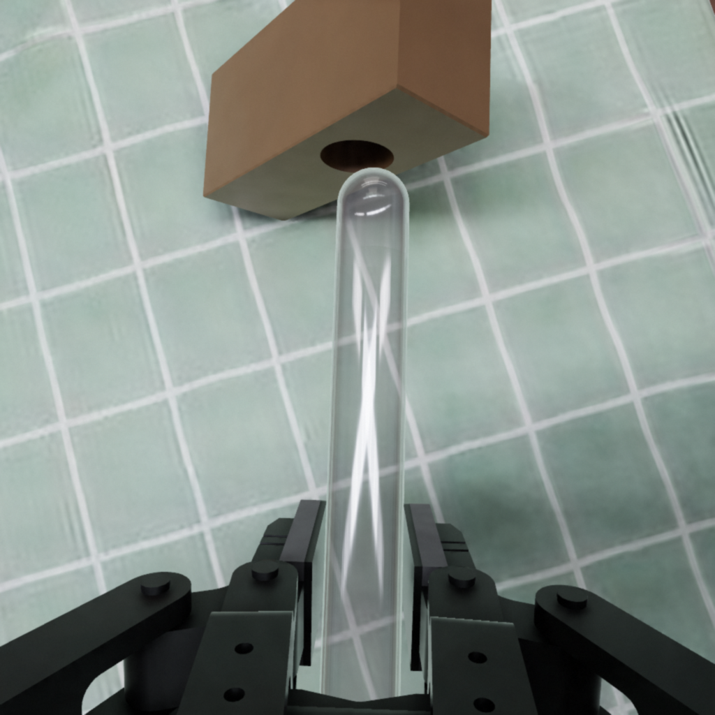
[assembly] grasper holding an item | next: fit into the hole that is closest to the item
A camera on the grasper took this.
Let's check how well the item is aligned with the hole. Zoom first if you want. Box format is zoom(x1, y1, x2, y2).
zoom(170, 20, 560, 410)
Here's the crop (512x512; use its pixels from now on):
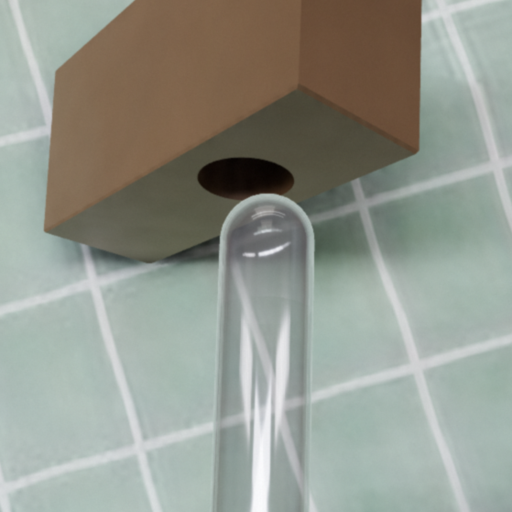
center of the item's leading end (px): (268, 198)
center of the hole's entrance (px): (245, 180)
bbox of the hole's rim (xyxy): [197, 157, 294, 200]
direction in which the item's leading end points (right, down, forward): [0.03, -0.99, 0.14]
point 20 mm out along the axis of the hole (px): (241, 274)
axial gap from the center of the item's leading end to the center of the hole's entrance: 3.8 mm
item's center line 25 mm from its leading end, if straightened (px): (263, 316)
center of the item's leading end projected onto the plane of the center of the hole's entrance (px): (268, 180)
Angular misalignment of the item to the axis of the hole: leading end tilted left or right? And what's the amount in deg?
left, 0.7°
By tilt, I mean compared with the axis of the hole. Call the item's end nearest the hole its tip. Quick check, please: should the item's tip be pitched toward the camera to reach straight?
Yes
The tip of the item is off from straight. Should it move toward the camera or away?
toward
